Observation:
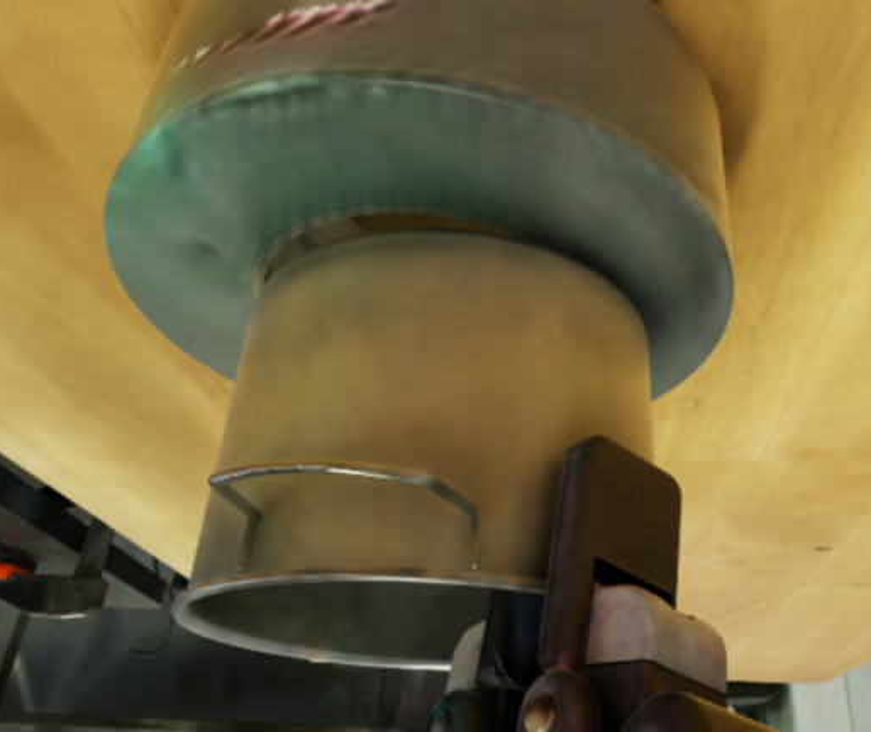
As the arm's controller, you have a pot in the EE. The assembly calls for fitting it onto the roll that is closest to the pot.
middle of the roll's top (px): [428, 317]
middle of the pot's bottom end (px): [453, 337]
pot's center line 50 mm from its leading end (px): [437, 546]
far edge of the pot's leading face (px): [442, 414]
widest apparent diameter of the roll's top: 638 px
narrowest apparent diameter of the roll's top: 351 px
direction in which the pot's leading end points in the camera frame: [0.02, -0.88, 0.47]
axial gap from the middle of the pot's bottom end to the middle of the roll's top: 3.3 mm
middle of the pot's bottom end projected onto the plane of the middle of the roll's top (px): [454, 326]
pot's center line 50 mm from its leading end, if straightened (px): [430, 544]

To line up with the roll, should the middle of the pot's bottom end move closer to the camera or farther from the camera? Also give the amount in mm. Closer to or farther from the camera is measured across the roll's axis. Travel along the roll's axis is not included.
closer, 2.4 mm

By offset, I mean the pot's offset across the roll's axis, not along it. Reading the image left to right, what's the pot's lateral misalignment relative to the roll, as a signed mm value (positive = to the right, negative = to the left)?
+6.5 mm

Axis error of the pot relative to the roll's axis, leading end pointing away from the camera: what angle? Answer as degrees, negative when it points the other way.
-1
